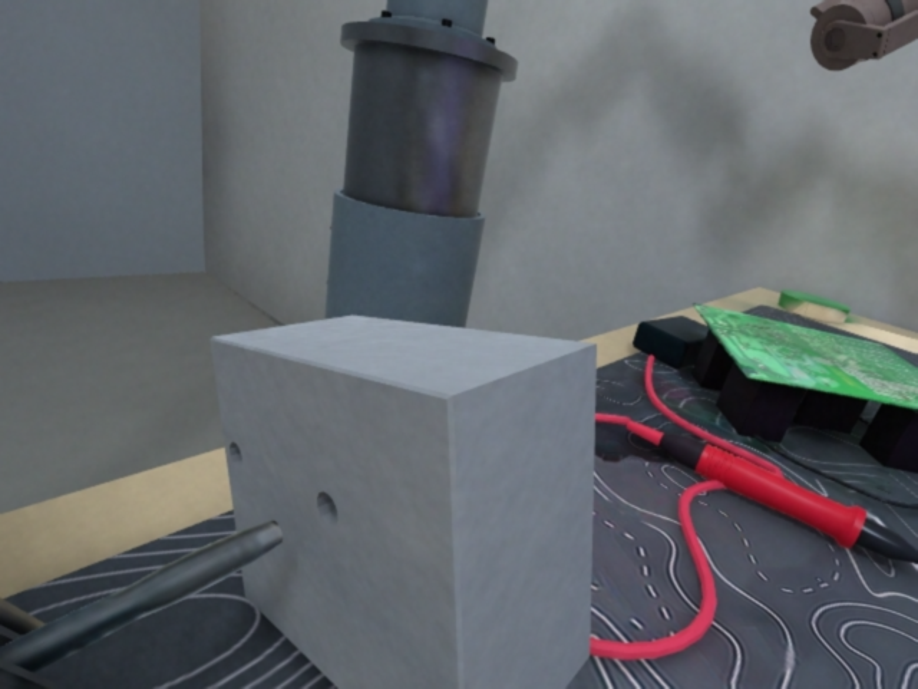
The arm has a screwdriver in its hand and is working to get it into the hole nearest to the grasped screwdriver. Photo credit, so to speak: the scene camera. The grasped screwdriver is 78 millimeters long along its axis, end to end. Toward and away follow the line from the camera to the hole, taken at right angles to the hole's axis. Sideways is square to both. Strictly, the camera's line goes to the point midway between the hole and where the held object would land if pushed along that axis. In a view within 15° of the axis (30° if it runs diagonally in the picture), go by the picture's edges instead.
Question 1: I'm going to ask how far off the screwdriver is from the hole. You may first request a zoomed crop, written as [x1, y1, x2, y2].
[70, 350, 370, 650]
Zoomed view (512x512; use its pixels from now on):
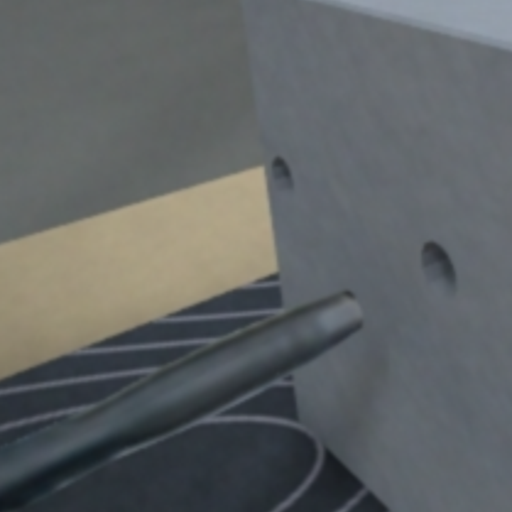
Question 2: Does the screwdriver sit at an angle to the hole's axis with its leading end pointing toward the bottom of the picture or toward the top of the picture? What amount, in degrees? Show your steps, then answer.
Leading end at (352,309)
30 mm back along its center line: (55,454)
If it were straight, that would be at (54,450)
The difference has a component of 4.0 px toward the bottom of the picture
At about 10.88 px/mm, that's 4.0 / 10.88 = 0.4 mm
Its back end leans asin(0.4 / 30) = 1° that way, so its leading end points toward the top of the picture
So: up, 1°
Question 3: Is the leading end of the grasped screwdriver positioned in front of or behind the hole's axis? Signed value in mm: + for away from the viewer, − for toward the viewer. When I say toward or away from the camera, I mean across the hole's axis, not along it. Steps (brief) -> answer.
Leading end at (352,309), hole at (438,271)
Gap along the axis ≈ 9.7 mm
Pushed straight in, it lands at (423,276)
Its miss has a component of 16.5 px away from the viewer
Scale that way ≈ 3.72 px/mm
Offset = 16.5 / 3.72 = 4.4 mm
So: 4.4
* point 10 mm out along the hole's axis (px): (364,306)
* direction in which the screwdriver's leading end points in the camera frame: [0.68, -0.19, 0.71]
